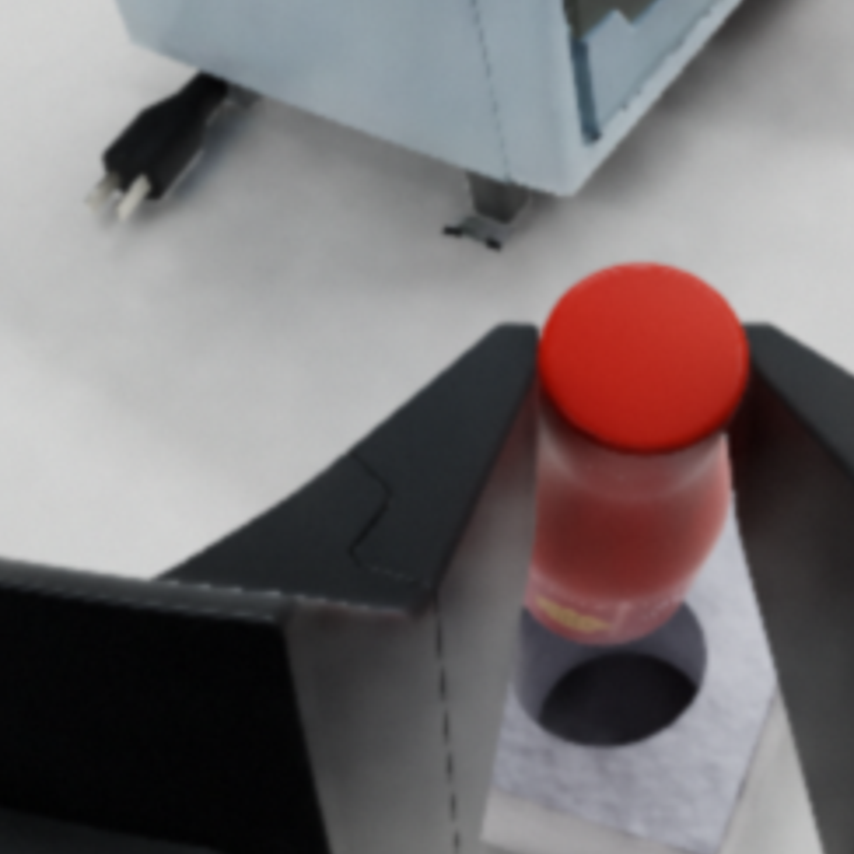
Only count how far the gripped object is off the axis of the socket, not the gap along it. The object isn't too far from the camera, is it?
Yes, it is.

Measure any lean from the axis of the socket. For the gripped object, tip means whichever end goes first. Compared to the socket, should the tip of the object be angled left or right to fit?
Right.

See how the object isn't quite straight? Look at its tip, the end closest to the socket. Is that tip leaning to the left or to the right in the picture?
Left

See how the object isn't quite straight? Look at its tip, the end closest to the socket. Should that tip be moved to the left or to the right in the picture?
Right

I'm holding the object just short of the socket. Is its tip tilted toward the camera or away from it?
Away from the camera.

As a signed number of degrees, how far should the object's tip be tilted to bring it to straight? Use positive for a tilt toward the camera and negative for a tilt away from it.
+17°

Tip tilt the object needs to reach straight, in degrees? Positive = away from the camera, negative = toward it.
-17°
